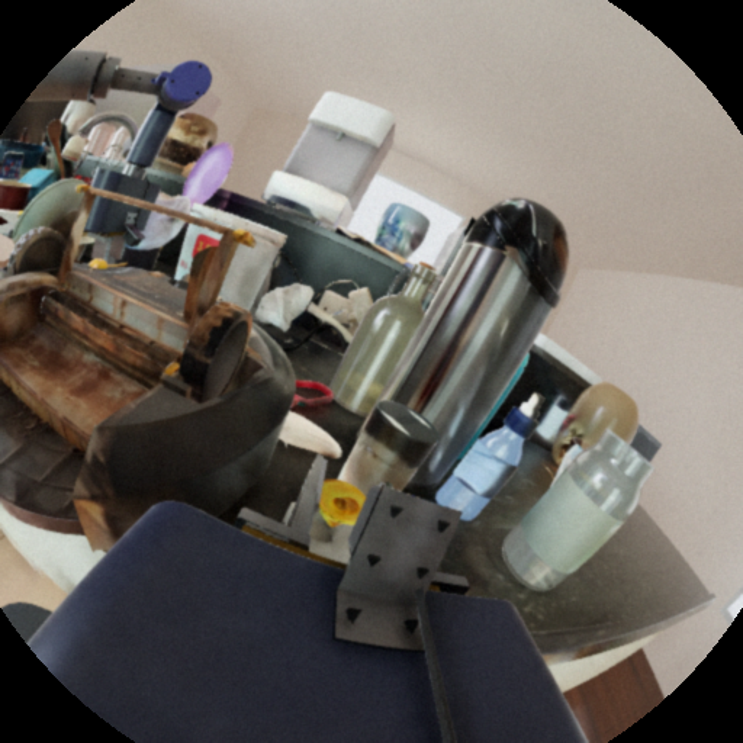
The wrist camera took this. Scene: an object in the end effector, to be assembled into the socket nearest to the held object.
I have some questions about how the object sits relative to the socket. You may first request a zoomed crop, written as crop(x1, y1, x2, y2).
crop(240, 450, 390, 600)
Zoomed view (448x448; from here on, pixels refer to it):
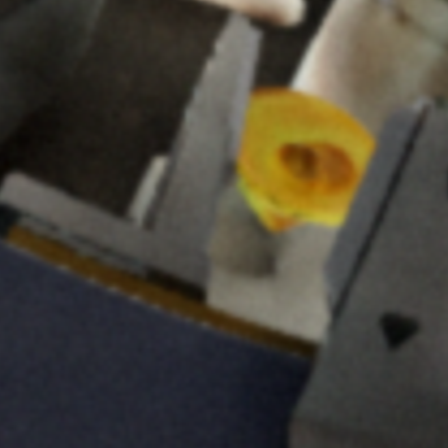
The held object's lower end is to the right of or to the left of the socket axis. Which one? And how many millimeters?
3.3 mm right
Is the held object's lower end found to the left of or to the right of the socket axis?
right
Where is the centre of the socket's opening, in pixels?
(240, 231)
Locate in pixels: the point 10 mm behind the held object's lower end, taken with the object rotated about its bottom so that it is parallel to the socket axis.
(296, 172)
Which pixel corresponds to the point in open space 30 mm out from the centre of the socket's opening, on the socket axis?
(290, 152)
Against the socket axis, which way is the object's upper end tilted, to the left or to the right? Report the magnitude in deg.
1 deg left
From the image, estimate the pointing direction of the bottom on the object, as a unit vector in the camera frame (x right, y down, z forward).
[-0.44, 0.85, 0.28]
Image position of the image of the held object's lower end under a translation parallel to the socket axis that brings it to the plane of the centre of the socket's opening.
(246, 249)
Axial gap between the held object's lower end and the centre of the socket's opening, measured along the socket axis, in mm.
19.2 mm
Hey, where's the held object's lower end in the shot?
(278, 200)
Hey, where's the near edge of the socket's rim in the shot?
(217, 266)
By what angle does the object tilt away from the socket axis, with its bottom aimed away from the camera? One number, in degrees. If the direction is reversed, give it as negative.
-1
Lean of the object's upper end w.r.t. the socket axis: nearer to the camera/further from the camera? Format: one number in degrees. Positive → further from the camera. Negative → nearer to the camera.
1
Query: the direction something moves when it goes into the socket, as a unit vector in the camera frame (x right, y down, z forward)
[-0.45, 0.84, 0.30]
